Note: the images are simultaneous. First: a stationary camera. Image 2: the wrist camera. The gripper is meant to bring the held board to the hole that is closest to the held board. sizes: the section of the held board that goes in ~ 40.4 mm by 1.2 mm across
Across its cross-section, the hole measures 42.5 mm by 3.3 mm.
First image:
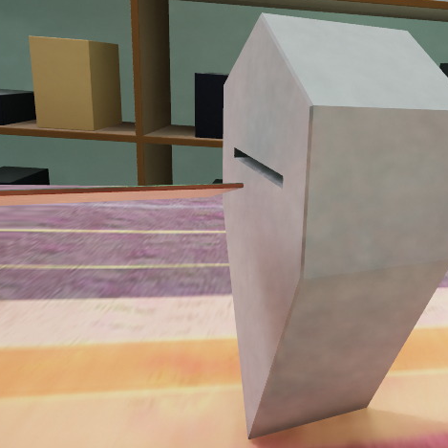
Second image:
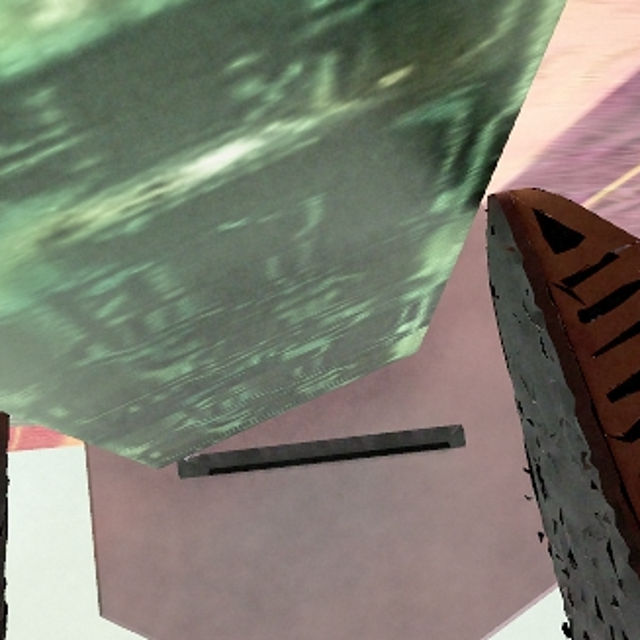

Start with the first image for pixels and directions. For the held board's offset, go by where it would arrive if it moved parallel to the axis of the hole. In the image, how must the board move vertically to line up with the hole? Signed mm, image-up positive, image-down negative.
+7 mm
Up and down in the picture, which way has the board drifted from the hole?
Down
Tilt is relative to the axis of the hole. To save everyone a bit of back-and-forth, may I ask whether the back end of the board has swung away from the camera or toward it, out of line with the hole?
Away
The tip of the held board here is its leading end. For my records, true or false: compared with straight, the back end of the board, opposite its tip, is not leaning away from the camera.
False
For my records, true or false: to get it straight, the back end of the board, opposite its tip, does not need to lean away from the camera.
True
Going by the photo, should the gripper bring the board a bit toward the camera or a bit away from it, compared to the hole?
A bit away from the camera, 2 mm.
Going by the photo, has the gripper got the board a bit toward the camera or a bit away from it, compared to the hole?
A bit toward the camera, 2 mm.
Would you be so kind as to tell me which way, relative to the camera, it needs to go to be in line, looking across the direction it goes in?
Away from the camera
